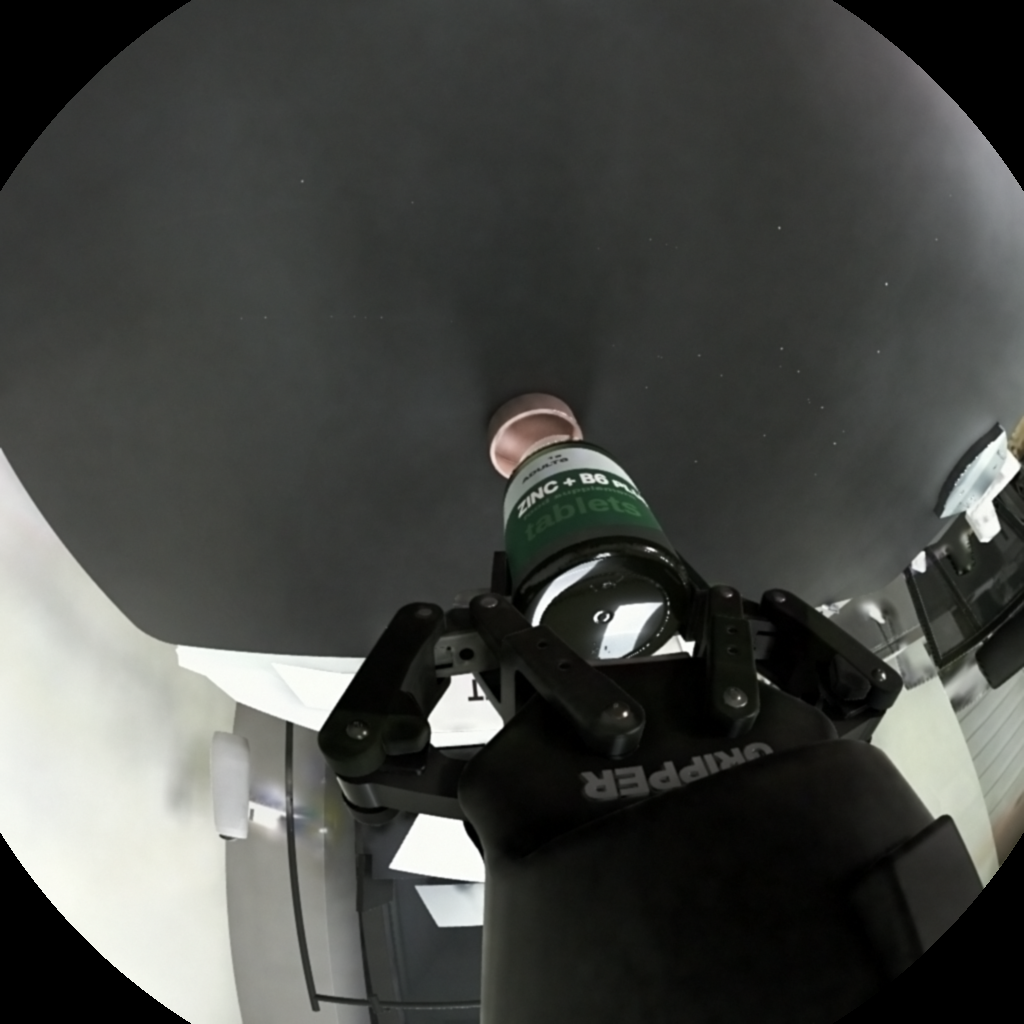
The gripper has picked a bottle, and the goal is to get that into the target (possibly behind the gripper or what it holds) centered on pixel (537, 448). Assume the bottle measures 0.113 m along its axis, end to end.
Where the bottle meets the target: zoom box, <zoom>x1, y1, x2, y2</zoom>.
<zoom>350, 350, 770, 770</zoom>
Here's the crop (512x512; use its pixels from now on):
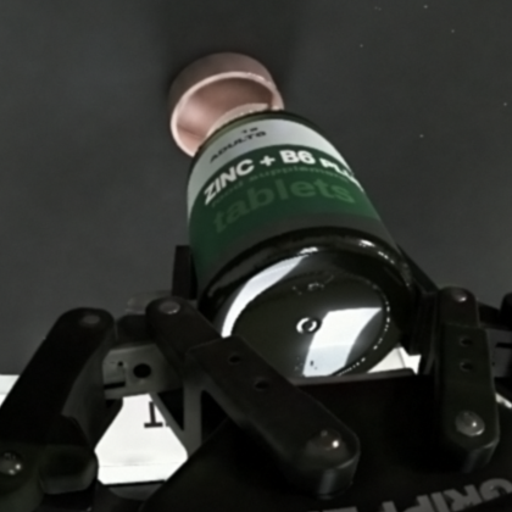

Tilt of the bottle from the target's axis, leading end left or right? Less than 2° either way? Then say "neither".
neither

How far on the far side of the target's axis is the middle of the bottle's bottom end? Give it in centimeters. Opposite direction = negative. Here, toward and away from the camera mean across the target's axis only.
1.0

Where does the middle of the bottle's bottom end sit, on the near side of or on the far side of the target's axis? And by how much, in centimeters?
far side, 1.0 cm

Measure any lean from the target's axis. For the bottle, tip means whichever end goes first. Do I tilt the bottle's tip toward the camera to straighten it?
Yes.
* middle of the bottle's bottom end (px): (255, 152)
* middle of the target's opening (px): (228, 120)
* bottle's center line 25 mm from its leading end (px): (263, 178)
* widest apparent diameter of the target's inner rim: 105 px
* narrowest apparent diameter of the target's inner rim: 81 px
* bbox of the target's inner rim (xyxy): [176, 77, 279, 158]
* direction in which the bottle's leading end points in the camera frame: [-0.04, -0.51, 0.86]
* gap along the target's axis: 1.5 cm
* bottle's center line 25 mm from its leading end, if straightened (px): (267, 191)
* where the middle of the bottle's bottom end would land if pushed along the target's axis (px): (248, 131)
